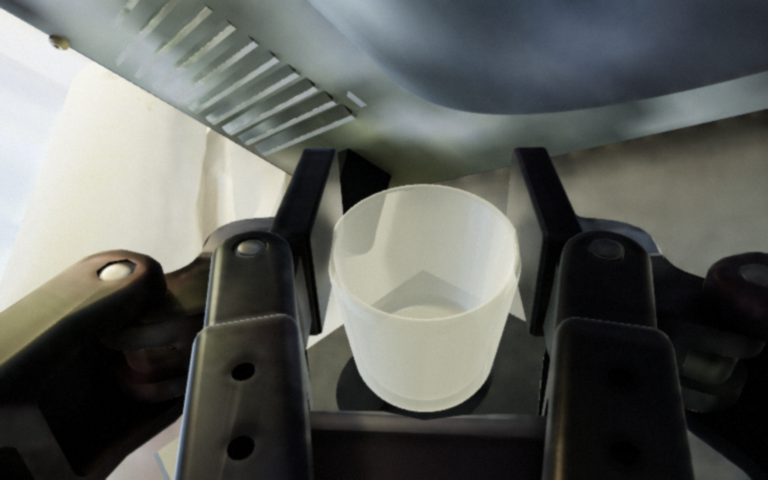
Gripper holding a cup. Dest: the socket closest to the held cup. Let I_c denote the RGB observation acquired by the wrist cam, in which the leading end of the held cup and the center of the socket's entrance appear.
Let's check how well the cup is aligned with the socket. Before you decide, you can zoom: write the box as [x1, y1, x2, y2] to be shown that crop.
[260, 150, 590, 480]
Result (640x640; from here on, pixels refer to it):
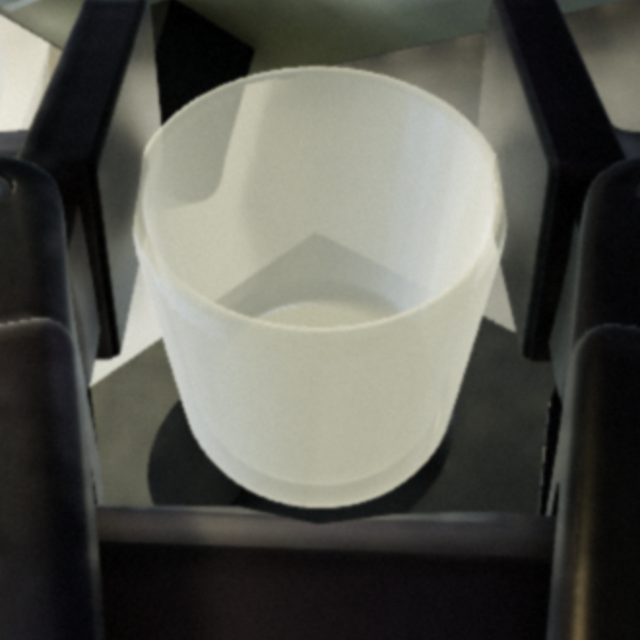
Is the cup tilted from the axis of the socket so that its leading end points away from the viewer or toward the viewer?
Away
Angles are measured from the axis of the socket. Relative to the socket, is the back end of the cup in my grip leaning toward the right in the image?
Yes
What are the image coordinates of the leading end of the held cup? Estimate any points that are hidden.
(316, 395)
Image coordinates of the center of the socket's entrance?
(297, 434)
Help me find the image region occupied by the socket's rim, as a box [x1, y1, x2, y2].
[148, 330, 454, 564]
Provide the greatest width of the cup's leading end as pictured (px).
259 px
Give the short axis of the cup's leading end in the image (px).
218 px
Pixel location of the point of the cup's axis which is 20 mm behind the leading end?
(317, 296)
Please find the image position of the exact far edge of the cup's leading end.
(288, 296)
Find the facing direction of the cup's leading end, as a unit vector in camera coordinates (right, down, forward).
[0.05, 0.71, 0.71]
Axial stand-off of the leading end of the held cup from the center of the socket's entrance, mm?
6 mm
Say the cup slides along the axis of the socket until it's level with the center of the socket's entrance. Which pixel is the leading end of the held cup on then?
(327, 427)
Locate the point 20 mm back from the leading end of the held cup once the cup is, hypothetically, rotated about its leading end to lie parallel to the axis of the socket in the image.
(276, 272)
